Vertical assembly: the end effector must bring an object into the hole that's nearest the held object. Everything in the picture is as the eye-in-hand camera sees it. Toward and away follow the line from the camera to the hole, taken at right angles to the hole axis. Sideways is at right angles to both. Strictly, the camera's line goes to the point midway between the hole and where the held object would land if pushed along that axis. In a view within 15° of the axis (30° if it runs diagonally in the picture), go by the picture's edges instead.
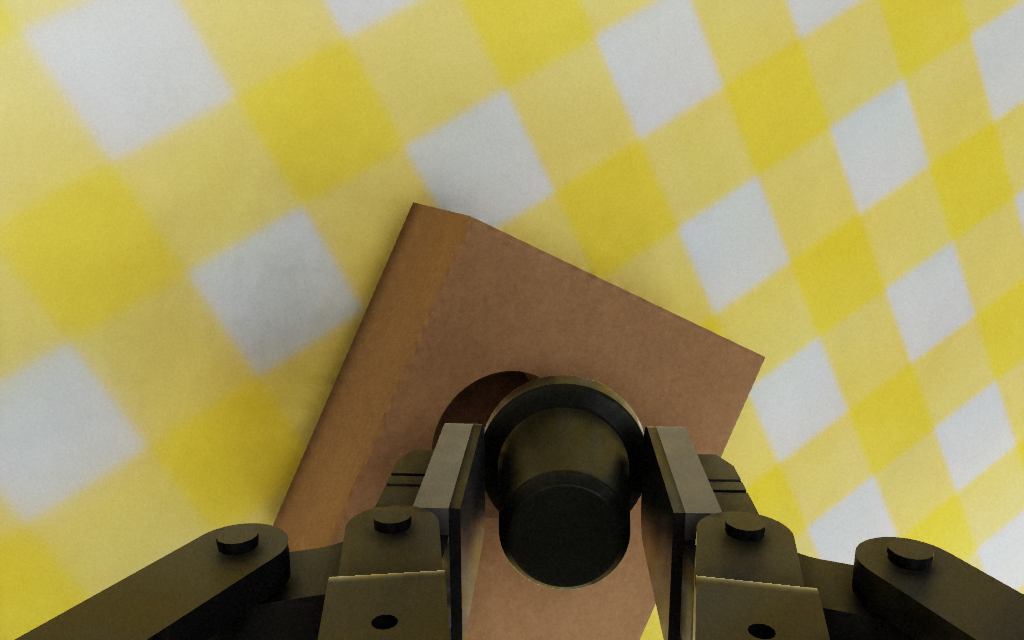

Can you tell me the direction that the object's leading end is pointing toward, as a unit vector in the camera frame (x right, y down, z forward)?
[0.05, -0.25, 0.97]

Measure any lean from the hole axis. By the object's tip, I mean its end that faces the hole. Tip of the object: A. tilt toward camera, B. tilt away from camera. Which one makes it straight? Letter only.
A

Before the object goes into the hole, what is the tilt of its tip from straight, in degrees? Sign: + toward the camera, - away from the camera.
-19°

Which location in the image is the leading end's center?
[563, 450]

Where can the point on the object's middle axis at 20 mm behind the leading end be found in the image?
[564, 497]

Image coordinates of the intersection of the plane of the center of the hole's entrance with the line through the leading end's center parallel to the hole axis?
[523, 421]

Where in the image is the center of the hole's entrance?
[505, 445]

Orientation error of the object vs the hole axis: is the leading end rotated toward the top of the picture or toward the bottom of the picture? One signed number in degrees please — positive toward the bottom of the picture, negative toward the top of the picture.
-19

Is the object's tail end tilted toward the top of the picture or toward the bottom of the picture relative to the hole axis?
down

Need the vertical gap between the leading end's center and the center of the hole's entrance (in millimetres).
18.8

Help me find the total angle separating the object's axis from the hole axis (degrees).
26
